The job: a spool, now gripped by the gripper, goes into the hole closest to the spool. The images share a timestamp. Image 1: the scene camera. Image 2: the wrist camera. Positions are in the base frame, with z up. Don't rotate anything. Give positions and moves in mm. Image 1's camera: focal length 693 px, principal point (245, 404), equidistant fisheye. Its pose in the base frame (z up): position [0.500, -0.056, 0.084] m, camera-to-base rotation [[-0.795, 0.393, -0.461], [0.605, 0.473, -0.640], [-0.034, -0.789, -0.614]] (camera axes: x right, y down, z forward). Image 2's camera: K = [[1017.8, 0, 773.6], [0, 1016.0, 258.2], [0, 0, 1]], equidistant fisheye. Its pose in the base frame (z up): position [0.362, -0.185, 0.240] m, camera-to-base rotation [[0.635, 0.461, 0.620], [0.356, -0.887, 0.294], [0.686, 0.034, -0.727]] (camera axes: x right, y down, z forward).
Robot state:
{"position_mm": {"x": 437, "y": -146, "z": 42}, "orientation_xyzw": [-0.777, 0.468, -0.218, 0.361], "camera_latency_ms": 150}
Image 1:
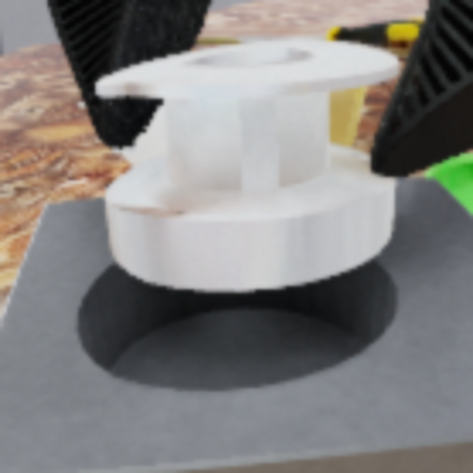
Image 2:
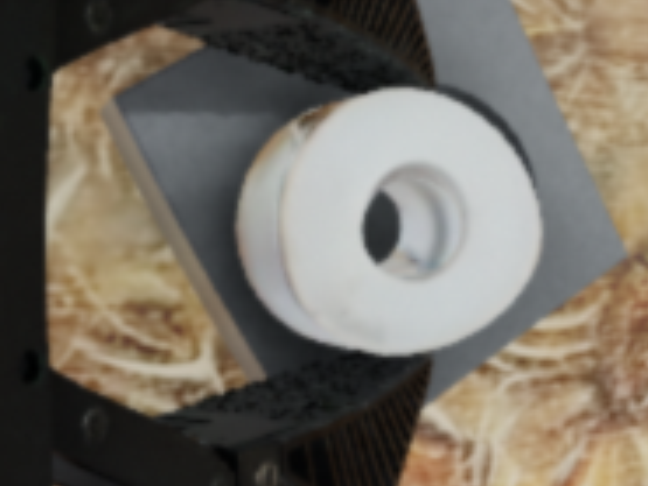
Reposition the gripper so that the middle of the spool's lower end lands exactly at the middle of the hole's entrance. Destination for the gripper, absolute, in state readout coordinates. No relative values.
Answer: {"x": 451, "y": -132, "z": 38}
